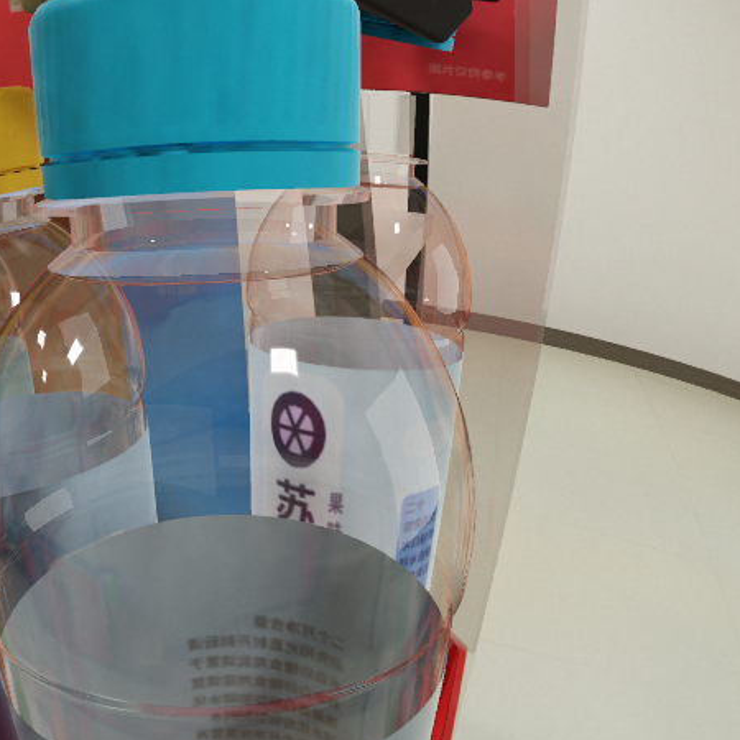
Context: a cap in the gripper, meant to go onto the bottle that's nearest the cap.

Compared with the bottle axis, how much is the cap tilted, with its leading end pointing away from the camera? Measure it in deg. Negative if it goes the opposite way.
10
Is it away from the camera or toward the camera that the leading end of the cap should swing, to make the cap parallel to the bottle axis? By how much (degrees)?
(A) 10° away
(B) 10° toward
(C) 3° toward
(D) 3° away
B
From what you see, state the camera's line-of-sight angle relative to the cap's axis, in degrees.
87°
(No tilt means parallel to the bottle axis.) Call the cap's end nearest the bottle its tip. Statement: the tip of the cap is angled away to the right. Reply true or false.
false
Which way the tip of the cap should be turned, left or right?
It should be turned to the right.
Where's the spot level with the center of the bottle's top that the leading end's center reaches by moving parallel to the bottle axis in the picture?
[388, 93]
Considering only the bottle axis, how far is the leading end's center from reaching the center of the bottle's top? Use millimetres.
16 mm
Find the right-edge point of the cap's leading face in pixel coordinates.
[451, 50]
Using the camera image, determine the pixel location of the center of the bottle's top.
[365, 91]
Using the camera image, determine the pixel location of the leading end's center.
[390, 37]
